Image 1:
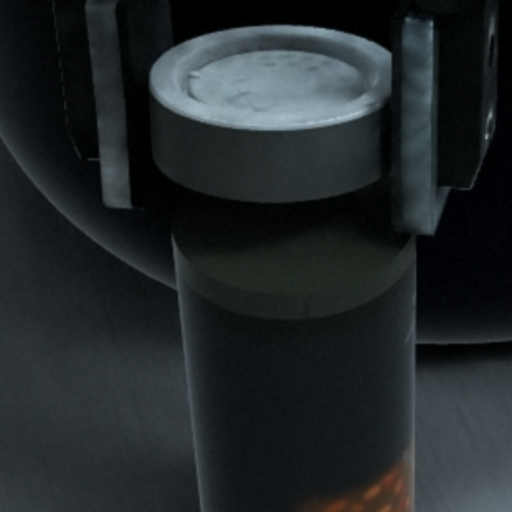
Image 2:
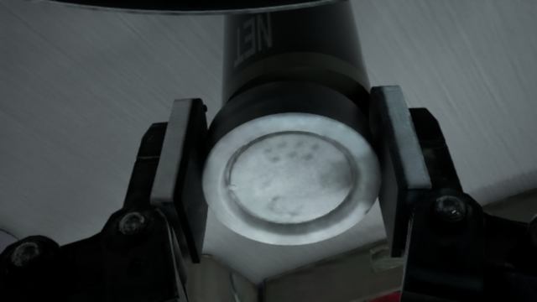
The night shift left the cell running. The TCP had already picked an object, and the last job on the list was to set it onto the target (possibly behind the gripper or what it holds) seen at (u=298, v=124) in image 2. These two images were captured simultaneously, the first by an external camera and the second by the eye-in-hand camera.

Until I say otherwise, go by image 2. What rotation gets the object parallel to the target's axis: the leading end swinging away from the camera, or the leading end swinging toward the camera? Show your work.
If it were straight, the object would be seen about 51° from end-on
It's seen about 40° from end-on
Its back end leans 51 - 40 = 11° toward the camera, so its leading end points away from the camera
Answer: Toward
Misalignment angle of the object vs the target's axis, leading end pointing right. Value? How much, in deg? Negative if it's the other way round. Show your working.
Leading end at (288, 150)
10 mm back along its center line: (290, 179)
If it were straight, that would be at (291, 184)
The difference has a component of 0.3 px left
At about 4.33 px/mm, that's 0.3 / 4.33 = 0.1 mm
Its back end leans asin(0.1 / 10) = 1° that way, so its leading end points right
Answer: 1
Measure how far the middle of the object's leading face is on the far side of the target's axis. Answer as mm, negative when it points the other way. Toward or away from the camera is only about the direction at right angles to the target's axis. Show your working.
Image 2: leading end at (288, 150), target at (298, 124)
Image 1: leading end at (277, 146), target at (293, 215)
Let g be the gap along the axis, d the offset away from image 2's camera, and s the offset to the right in image 2
s ≈ -2.9 mm
In image 2 it looks 6.1 mm out along the axis: 0.74 g + 0.67 d + 0.01 s = 6.1
In image 1 it looks 11.3 mm out along the axis: 0.8 g - 0.58 d - 0.16 s = 11.3
Solving: g = 11.2 mm, d = -3.2 mm
Answer: -3.2
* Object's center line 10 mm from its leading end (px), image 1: (275, 89)
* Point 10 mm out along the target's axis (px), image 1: (290, 166)
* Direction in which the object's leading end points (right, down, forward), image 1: [0.00, 0.84, 0.55]
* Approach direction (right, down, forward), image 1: [0.03, 0.73, 0.69]
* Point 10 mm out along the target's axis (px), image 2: (301, 154)
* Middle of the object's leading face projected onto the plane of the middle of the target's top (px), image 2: (286, 117)
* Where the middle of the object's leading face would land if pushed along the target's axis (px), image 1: (281, 202)
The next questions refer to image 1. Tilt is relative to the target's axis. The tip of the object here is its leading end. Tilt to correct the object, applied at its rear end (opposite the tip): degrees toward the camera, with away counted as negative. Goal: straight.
10°
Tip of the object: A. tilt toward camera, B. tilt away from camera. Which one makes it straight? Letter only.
B
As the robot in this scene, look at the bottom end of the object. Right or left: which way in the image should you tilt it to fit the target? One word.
right
